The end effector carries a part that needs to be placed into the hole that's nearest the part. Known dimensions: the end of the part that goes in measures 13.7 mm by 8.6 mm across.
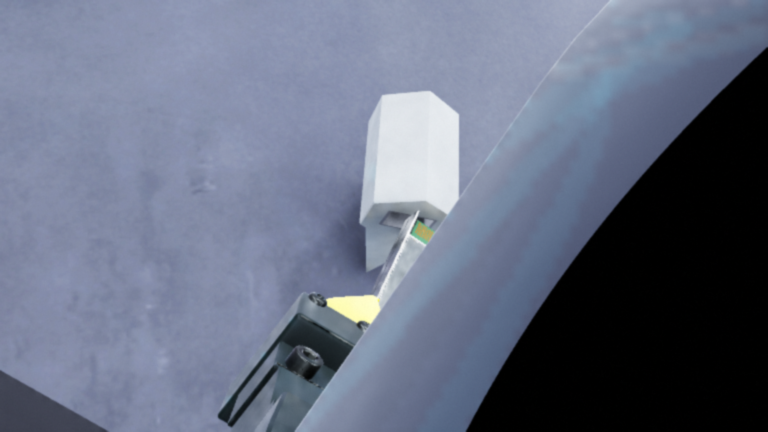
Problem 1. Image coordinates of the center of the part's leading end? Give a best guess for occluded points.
[429, 224]

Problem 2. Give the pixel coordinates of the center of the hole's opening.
[407, 222]

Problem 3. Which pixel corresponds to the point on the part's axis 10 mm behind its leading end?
[418, 249]

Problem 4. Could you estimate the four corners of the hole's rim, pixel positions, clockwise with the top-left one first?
[391, 211], [434, 220], [423, 232], [381, 224]

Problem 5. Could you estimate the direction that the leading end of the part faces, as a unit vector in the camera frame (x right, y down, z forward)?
[0.38, -0.75, 0.55]

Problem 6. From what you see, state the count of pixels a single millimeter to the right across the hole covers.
3.1

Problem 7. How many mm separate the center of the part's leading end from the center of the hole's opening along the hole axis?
3 mm

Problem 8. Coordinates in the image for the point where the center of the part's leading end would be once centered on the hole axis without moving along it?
[407, 231]

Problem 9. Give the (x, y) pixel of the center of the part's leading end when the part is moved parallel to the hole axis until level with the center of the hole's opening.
[430, 215]

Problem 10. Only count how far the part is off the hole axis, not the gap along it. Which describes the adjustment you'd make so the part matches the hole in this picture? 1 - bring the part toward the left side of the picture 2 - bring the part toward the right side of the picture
1

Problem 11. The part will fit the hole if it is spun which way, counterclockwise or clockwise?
counterclockwise

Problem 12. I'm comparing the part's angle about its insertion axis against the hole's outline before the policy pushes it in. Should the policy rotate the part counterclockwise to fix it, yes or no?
Yes.

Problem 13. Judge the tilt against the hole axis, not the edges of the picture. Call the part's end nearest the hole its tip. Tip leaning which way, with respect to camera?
Away from the camera.

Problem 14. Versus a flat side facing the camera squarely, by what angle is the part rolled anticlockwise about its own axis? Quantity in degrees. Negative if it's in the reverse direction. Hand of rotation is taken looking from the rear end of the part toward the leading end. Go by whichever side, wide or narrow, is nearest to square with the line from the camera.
-17.0

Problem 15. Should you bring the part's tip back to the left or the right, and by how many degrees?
The left, 18.5°

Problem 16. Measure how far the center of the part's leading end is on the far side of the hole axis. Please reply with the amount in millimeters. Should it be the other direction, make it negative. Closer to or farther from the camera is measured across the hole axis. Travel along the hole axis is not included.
-6

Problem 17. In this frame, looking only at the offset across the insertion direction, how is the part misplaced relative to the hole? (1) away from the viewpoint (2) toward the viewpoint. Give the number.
2

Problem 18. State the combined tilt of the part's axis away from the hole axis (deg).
20.8°
